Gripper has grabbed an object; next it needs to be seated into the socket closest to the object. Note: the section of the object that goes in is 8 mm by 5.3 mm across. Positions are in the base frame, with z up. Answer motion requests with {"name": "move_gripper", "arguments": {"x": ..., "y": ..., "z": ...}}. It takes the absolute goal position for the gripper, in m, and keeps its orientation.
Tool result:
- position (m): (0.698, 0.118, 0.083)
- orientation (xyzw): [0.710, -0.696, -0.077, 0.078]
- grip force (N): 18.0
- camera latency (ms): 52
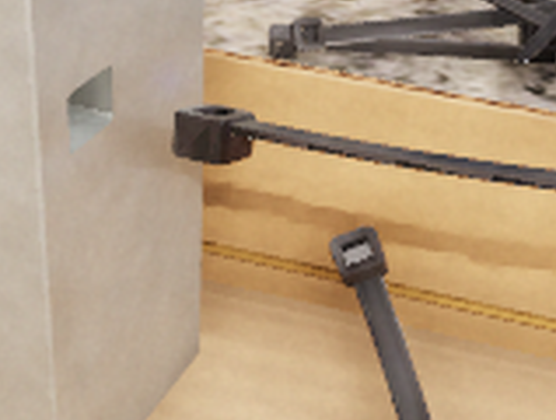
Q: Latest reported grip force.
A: 18.0 N
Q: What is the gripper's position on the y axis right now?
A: 0.118
